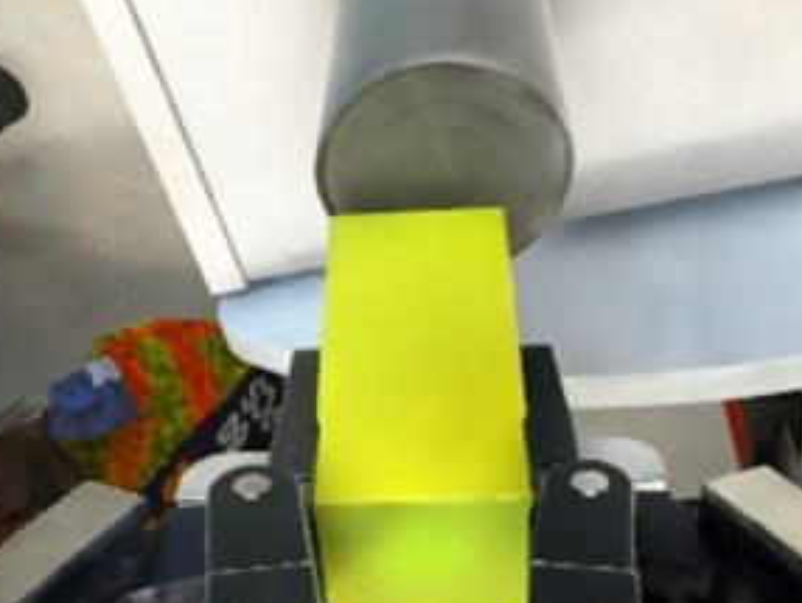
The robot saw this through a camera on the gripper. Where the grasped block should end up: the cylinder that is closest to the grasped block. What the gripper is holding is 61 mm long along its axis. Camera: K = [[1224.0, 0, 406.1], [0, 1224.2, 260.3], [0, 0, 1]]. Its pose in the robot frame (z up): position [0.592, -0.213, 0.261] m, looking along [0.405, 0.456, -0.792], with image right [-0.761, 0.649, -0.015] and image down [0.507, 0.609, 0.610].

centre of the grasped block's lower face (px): (420, 273)
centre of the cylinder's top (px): (444, 173)
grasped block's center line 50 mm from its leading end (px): (426, 502)
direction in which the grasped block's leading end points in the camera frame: [-0.01, -0.66, 0.75]
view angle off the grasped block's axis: 42 deg
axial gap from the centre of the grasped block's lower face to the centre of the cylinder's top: 3 mm
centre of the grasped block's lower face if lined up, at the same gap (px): (444, 182)
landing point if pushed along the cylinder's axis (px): (421, 264)

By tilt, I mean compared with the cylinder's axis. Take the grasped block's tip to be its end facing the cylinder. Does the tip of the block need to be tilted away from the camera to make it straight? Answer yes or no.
yes

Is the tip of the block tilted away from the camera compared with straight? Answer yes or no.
no

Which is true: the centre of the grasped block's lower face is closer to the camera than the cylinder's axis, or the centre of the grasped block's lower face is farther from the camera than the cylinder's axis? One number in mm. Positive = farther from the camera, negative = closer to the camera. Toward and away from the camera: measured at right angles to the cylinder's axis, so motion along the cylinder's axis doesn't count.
+19

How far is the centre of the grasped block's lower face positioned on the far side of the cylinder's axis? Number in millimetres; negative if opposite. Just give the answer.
+19

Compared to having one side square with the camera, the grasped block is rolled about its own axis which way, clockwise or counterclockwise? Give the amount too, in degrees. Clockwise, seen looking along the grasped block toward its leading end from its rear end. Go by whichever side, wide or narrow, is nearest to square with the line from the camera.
counterclockwise, 2 deg

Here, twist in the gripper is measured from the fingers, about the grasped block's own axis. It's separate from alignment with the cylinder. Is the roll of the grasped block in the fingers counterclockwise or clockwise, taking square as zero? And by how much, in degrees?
counterclockwise, 1 deg

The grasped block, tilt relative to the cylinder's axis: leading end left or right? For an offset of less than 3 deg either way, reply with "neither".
neither

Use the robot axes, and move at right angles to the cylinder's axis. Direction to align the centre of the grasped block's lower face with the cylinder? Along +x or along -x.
-x

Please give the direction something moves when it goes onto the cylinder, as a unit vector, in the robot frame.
[0.00, 0.00, -1.00]
